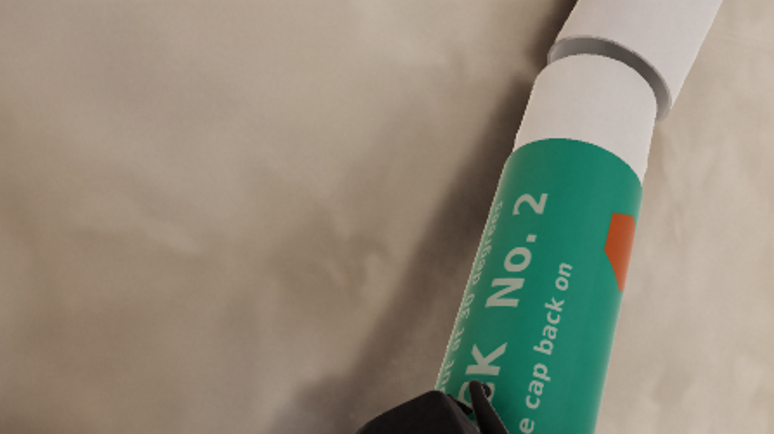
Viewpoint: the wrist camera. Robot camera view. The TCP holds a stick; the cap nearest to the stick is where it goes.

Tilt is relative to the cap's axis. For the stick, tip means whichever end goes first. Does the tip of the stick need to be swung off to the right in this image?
Yes.
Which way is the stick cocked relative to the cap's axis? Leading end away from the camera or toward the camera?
away
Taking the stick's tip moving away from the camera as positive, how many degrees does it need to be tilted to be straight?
-12°
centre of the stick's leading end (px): [594, 101]
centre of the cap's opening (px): [608, 84]
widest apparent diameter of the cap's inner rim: 127 px
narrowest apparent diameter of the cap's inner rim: 73 px
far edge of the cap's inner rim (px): [591, 114]
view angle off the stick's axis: 46°
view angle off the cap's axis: 56°
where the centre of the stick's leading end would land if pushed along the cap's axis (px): [604, 81]
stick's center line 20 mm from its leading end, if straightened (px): [534, 215]
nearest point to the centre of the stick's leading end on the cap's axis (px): [597, 103]
